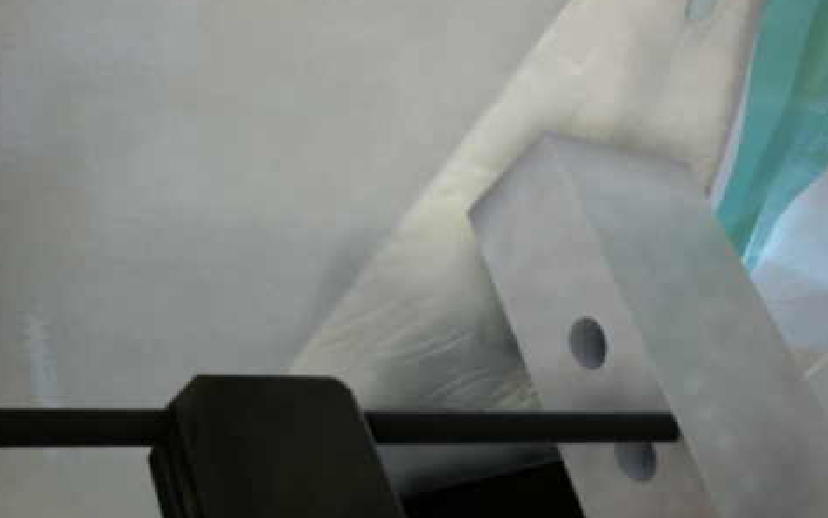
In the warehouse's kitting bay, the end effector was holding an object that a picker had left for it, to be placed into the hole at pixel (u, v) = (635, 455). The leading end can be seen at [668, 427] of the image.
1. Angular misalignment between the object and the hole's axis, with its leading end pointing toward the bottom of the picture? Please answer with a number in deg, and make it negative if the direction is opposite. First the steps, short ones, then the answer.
Leading end at [668, 427]
50 mm back along its center line: [412, 428]
If it were straight, that would be at [409, 429]
The difference has a component of 1.7 px toward the top of the picture
At about 8.14 px/mm, that's 1.7 / 8.14 = 0.2 mm
Its rear end leans asin(0.2 / 50) = 0° that way
=> 0
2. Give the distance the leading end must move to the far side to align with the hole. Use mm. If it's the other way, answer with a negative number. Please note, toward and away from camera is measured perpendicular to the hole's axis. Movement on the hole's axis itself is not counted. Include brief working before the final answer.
Leading end at [668, 427], hole at [635, 455]
Gap along the axis ≈ 0.3 mm
Pushed straight in, it lands at [669, 427]
Its miss has a component of 35.8 px to the near side
Scale that way ≈ 4.97 px/mm
Offset = 35.8 / 4.97 = 7.2 mm
=> 7.2
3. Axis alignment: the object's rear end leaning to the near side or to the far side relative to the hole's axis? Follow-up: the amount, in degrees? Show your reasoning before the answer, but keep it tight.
Leading end at [668, 427]
50 mm back along its center line: [412, 428]
If it were straight, that would be at [409, 429]
The difference has a component of 3.0 px to the near side
At about 4.86 px/mm, that's 3.0 / 4.86 = 0.6 mm
Its rear end leans asin(0.6 / 50) = 1° that way, so its leading end points to the far side
=> Near side, 1°
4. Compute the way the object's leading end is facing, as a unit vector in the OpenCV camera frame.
[0.77, 0.12, 0.63]
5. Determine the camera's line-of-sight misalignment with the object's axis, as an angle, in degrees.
39°
